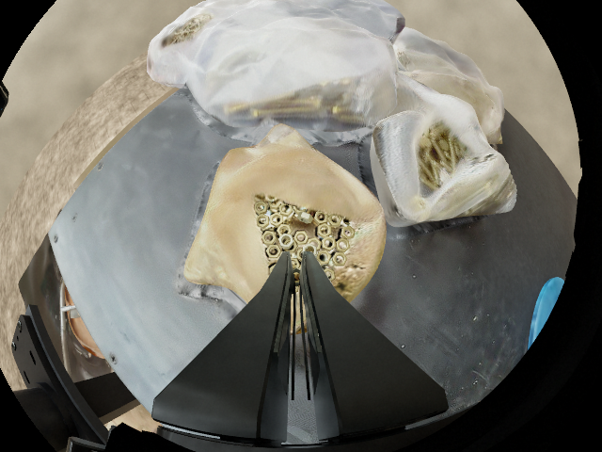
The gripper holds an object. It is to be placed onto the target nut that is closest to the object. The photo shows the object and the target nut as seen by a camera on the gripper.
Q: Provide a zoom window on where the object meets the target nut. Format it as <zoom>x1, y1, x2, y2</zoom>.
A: <zoom>250, 230, 350, 330</zoom>
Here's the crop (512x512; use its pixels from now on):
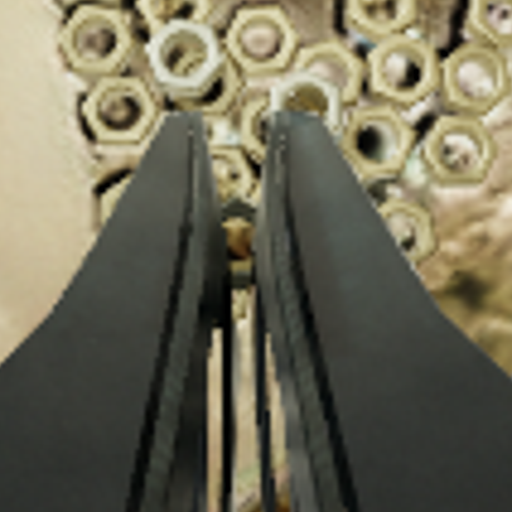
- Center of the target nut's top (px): [218, 179]
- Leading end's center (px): [235, 235]
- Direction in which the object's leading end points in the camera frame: [-0.02, -0.04, 1.00]
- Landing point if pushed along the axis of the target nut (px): [231, 254]
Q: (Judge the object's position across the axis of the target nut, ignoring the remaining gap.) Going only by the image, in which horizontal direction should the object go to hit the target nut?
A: Leftward
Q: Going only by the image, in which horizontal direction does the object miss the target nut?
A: Rightward
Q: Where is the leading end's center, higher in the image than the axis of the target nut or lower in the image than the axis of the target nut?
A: Lower
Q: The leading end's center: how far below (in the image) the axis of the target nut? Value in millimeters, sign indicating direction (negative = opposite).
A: 8.4
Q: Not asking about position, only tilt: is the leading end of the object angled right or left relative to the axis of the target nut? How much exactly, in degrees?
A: Unclear from this view: probably between 22.0 degrees left and 11.0 degrees right. I'd look again from closer, or from another side.
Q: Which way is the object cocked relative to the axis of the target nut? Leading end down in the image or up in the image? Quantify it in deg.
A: Unclear from this view: somewhere between 37.0 degrees up and 3.0 degrees up. I'd look again from closer, or from another side.
